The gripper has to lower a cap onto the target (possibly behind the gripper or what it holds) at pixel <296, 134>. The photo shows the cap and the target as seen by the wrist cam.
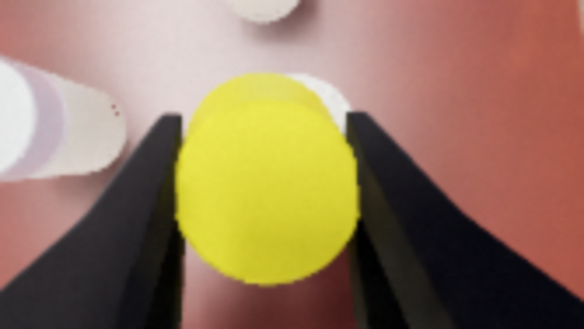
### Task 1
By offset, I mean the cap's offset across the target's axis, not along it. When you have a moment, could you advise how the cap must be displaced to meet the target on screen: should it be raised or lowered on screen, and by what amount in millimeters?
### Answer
Raised, 2.6 mm
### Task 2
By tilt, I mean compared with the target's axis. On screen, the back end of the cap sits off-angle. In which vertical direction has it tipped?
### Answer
Down
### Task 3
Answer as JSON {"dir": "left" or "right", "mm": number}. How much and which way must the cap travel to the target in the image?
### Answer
{"dir": "right", "mm": 6.2}
